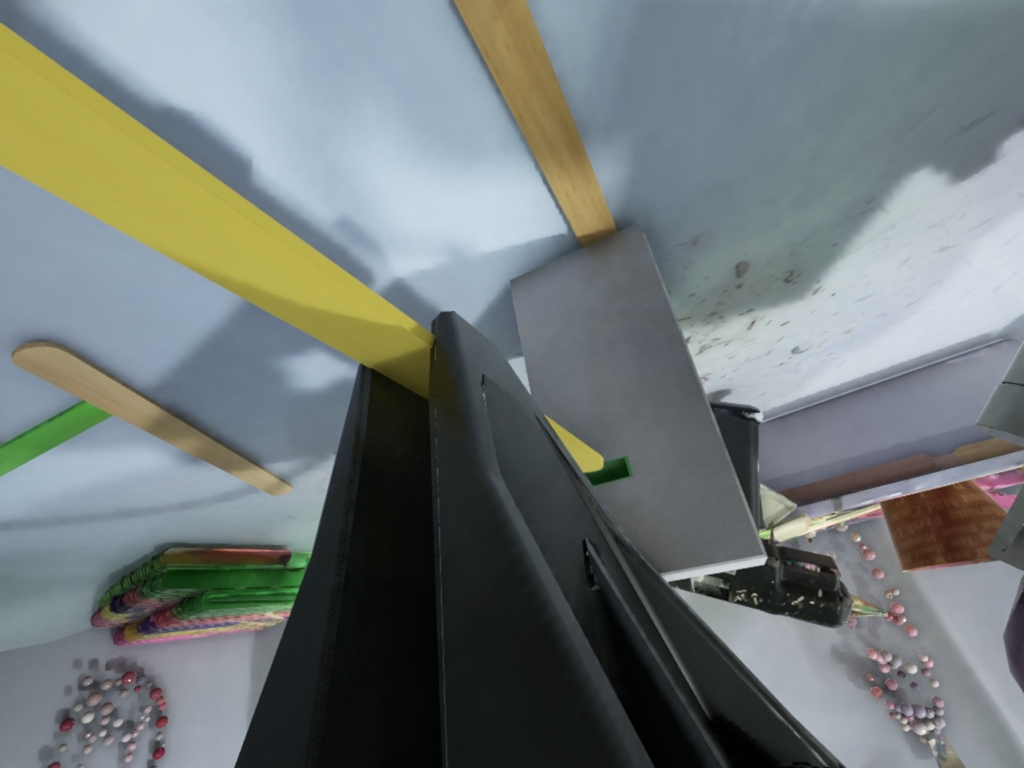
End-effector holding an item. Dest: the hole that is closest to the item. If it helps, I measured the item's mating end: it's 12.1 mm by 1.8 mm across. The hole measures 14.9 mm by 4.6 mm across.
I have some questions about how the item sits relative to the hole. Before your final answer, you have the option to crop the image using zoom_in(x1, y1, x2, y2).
zoom_in(560, 420, 670, 530)
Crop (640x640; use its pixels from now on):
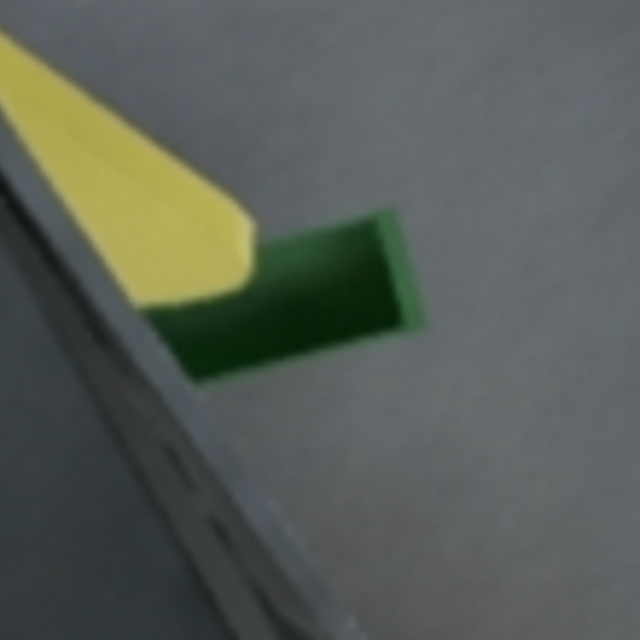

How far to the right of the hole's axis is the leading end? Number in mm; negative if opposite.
-0.1

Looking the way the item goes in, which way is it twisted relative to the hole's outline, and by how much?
Clockwise, 12°

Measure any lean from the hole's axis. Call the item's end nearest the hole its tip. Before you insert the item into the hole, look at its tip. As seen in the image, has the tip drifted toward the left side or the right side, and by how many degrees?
The right side, 10 degrees

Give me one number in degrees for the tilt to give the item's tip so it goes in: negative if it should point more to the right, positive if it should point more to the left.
+10°

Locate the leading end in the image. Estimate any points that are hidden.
[157, 280]

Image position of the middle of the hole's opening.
[215, 319]

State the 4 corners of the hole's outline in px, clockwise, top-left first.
[35, 311], [377, 217], [406, 327], [57, 418]

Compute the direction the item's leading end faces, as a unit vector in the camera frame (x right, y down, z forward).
[0.58, 0.42, 0.70]

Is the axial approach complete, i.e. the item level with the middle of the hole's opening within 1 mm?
No

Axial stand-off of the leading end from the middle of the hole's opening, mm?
7.6 mm

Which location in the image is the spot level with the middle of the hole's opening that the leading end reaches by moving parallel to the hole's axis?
[213, 317]

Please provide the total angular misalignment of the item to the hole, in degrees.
11 degrees
